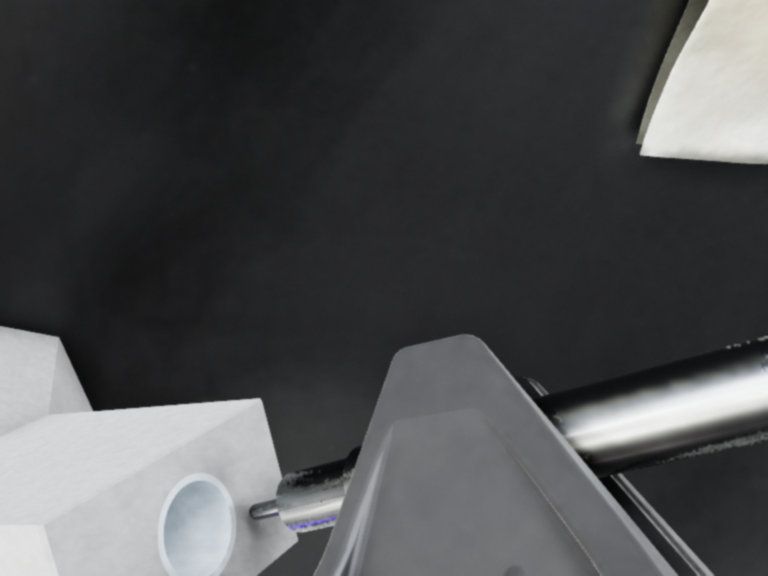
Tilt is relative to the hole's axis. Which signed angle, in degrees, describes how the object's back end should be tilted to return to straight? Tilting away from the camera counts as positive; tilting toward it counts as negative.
+8°

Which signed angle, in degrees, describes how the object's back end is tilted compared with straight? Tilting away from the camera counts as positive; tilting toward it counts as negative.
-8°

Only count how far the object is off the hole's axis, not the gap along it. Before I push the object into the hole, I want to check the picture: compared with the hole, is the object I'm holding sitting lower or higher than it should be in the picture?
higher

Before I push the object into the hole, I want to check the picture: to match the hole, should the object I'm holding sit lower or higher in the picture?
lower

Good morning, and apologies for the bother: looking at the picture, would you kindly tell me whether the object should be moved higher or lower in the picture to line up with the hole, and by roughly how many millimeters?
Lower, by 2 mm

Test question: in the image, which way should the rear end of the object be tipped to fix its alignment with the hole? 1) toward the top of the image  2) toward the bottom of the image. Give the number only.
2

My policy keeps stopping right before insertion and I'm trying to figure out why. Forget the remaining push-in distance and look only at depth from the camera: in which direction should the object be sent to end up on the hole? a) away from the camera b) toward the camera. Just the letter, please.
b

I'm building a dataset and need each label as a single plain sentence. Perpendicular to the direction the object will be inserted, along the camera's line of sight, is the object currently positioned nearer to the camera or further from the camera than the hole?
It is positioned further from the camera.

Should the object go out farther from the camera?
No
